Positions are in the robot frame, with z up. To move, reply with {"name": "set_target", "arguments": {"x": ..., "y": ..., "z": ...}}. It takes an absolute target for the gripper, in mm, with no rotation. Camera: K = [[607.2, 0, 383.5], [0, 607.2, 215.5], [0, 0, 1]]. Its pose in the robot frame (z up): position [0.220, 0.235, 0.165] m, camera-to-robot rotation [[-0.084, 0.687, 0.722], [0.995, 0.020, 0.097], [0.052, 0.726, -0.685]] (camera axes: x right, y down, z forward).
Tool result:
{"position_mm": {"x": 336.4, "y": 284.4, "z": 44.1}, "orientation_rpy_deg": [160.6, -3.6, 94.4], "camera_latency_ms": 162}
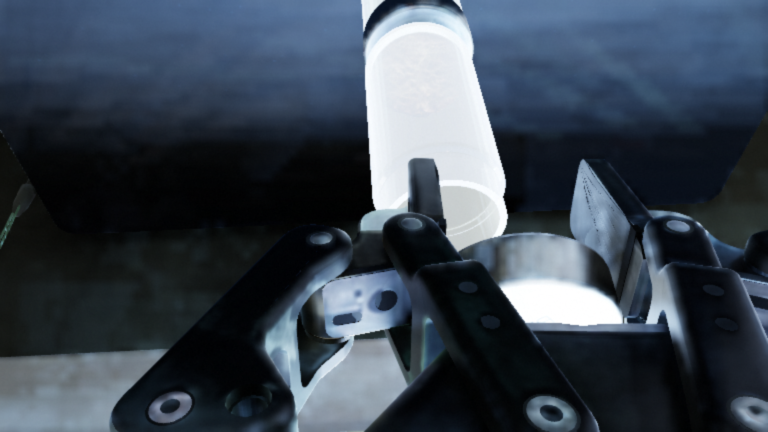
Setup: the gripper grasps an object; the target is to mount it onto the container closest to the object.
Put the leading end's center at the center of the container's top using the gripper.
{"name": "set_target", "arguments": {"x": 352.8, "y": 273.1, "z": 8.1}}
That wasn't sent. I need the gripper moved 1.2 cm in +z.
{"name": "set_target", "arguments": {"x": 336.4, "y": 284.4, "z": 56.1}}
